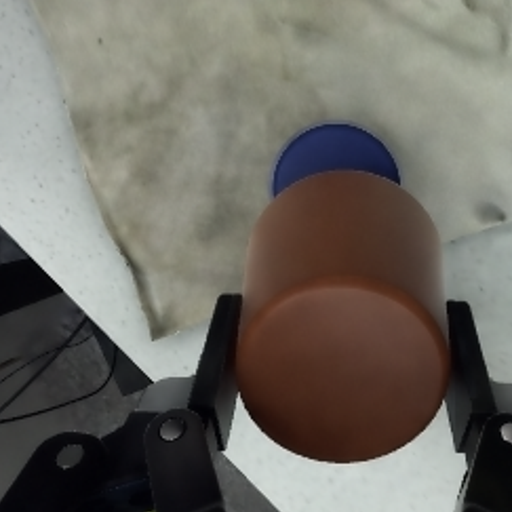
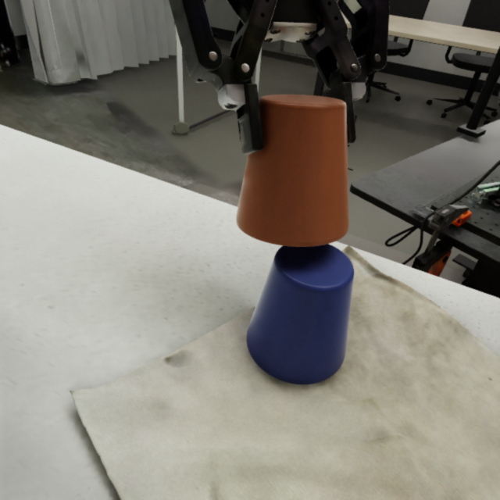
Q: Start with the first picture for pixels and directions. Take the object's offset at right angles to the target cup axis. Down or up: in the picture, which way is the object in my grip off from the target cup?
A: down

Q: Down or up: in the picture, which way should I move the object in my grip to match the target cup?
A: up

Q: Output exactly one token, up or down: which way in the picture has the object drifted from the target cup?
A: down

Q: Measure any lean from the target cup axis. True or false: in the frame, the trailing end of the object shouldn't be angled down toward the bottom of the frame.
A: True

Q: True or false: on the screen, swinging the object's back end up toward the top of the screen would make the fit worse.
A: False

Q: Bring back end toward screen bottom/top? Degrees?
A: Toward screen top, 11°

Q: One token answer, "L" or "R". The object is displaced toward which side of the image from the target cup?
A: R
